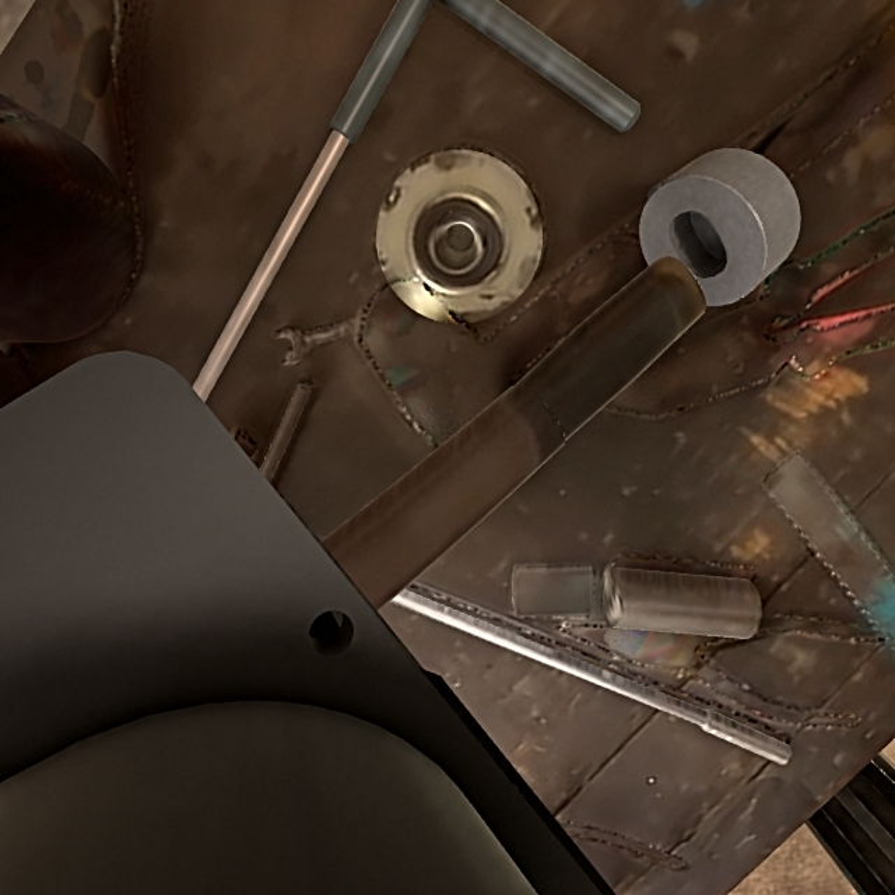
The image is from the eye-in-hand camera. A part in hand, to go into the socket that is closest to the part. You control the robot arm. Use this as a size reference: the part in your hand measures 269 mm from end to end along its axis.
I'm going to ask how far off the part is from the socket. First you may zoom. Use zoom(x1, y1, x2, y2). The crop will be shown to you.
zoom(510, 150, 800, 440)
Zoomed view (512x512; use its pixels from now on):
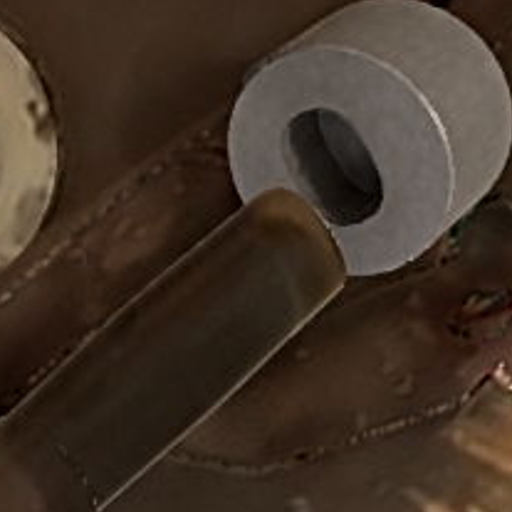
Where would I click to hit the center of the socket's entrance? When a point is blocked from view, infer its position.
(330, 168)
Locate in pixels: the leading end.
(308, 233)
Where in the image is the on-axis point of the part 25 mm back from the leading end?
(213, 316)
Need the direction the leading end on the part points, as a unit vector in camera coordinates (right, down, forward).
[0.74, -0.63, 0.26]
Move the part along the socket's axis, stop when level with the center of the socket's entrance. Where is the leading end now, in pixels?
(360, 188)
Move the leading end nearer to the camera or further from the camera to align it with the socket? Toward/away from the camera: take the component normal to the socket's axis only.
Further
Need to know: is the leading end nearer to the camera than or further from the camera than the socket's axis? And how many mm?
Nearer, 2.0 mm
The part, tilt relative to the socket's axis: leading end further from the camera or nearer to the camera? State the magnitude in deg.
Nearer, 5 deg
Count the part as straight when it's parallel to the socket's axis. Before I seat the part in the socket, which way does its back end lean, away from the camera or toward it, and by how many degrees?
Away from the camera, by 5 degrees.
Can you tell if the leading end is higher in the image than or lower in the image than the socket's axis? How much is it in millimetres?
Lower, 6.1 mm
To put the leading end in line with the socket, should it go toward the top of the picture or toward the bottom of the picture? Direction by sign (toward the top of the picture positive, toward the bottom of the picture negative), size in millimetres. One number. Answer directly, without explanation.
6.1
